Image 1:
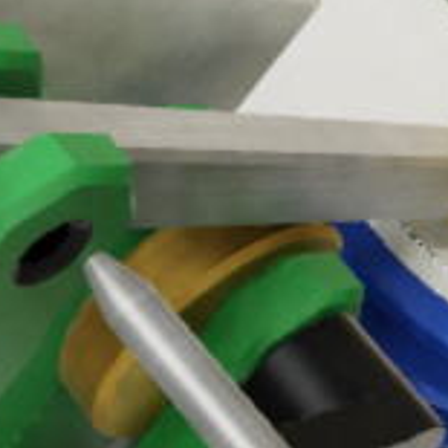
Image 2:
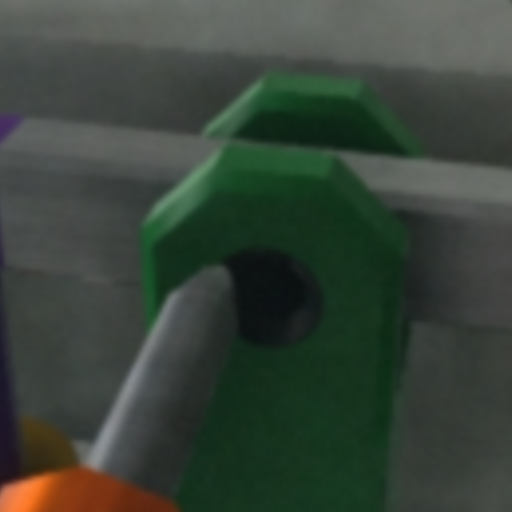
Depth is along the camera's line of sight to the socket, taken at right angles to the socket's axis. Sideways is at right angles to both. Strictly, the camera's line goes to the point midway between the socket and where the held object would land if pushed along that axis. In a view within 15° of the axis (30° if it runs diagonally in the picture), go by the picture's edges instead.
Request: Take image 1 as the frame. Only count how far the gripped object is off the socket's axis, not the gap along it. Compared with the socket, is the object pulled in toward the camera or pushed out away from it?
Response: Pulled in

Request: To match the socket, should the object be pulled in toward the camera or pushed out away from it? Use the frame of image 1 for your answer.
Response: Pushed out

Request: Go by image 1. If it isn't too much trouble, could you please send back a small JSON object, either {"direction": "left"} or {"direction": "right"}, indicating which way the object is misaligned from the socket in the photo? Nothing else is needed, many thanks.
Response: {"direction": "right"}

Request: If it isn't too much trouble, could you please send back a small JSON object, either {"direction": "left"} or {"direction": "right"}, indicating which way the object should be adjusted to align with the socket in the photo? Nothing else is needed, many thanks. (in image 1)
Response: {"direction": "left"}

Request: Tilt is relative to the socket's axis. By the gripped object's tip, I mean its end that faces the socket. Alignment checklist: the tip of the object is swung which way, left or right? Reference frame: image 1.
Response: left
